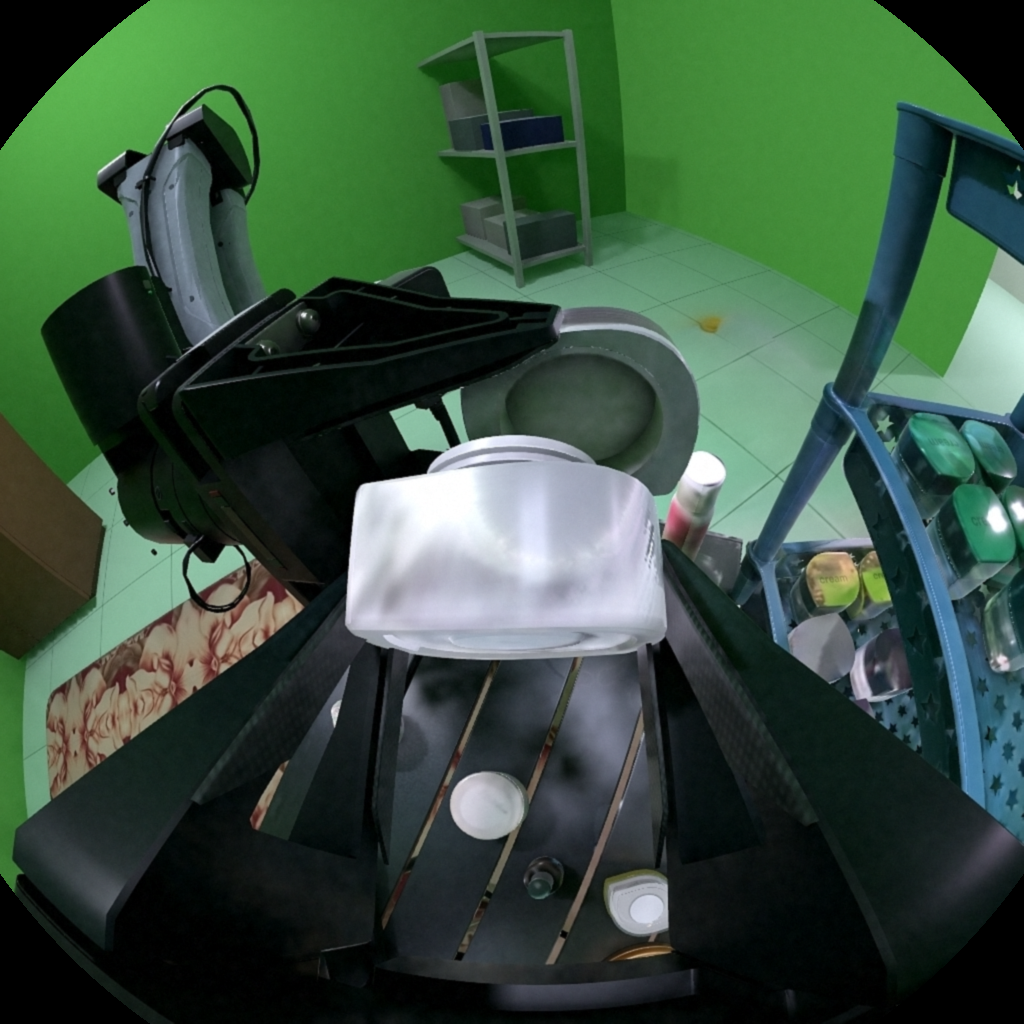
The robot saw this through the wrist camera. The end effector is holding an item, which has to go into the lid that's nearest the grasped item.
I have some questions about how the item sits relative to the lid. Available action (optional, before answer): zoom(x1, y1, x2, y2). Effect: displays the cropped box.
zoom(310, 300, 750, 740)
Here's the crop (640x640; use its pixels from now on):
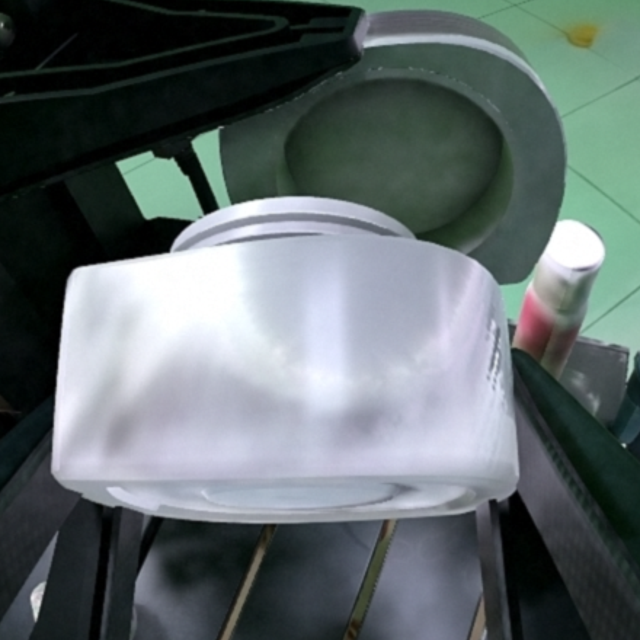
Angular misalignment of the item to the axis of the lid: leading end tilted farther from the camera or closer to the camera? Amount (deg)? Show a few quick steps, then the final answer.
If it were straight, the item would be seen about 43° from end-on
It's seen about 62° from end-on
Its back end leans 62 - 43 = 19° farther from the camera, so its leading end points closer to the camera
Answer: 19 degrees closer
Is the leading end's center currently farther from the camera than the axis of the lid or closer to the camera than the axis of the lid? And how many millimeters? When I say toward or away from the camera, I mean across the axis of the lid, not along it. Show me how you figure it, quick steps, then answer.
Leading end at [296, 268], lid at [395, 186]
Gap along the axis ≈ 17.4 mm
Pushed straight in, it lands at [306, 196]
Its miss has a component of 14.3 px farther from the camera
Scale that way ≈ 5.09 px/mm
Offset = 14.3 / 5.09 = 2.8 mm
Answer: 2.8 mm farther
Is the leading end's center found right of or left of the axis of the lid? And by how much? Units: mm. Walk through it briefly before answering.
Leading end at [296, 268], lid at [395, 186]
Gap along the axis ≈ 17.4 mm
Pushed straight in, it lands at [306, 196]
Its miss has a component of 89.0 px left
Scale that way ≈ 6.27 px/mm
Offset = 89.0 / 6.27 = 14.2 mm
Answer: 14.2 mm left
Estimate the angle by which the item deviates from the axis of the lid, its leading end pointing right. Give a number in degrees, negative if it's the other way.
-5
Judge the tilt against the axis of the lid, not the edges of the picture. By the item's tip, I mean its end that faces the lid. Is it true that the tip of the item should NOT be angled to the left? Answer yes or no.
yes
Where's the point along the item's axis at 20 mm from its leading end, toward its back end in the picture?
[297, 406]
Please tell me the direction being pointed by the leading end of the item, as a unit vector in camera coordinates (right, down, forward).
[0.00, -0.91, 0.41]
